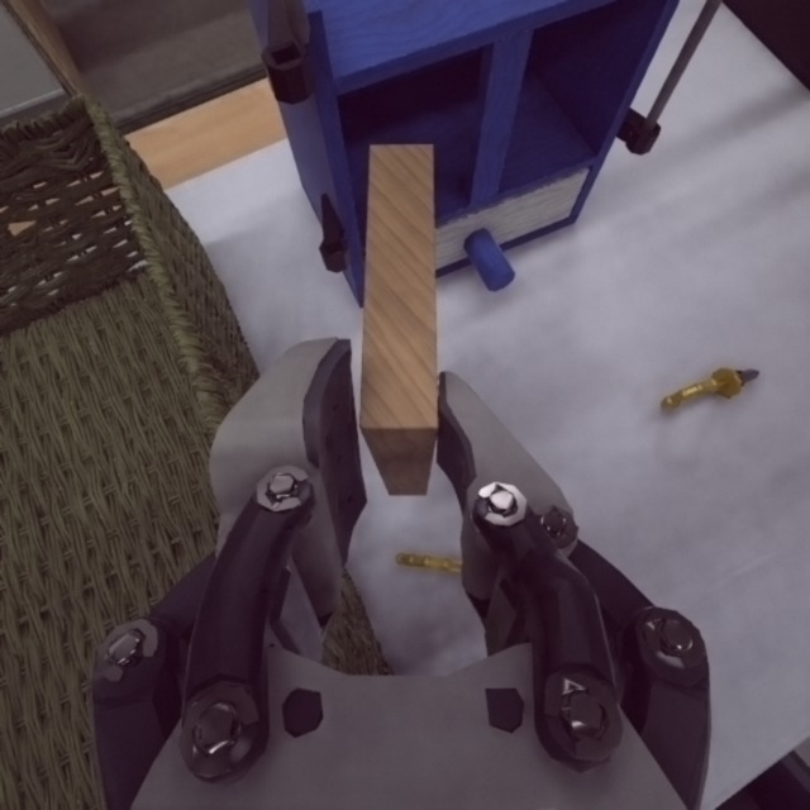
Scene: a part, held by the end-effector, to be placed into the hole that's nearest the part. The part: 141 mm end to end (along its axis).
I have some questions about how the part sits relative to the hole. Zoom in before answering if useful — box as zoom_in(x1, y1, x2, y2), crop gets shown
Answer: zoom_in(230, 0, 360, 130)
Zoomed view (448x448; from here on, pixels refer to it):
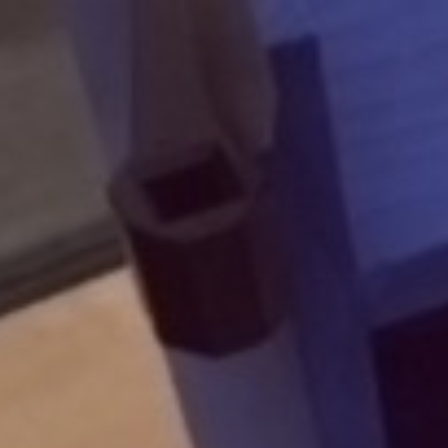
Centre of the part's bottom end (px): [253, 143]
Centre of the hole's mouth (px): [188, 181]
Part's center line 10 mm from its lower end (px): [223, 31]
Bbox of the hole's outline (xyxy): [135, 143, 241, 220]
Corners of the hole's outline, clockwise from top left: [135, 167], [214, 143], [241, 195], [161, 220]
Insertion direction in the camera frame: [0.02, 0.32, 0.95]
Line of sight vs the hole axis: 57°
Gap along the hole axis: 2 mm
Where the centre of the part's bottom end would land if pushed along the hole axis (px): [259, 171]
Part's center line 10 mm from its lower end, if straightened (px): [226, 19]
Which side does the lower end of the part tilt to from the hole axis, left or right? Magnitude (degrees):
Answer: Right, 3°
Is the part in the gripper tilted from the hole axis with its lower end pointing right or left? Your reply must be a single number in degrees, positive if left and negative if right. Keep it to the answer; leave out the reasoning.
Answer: -3
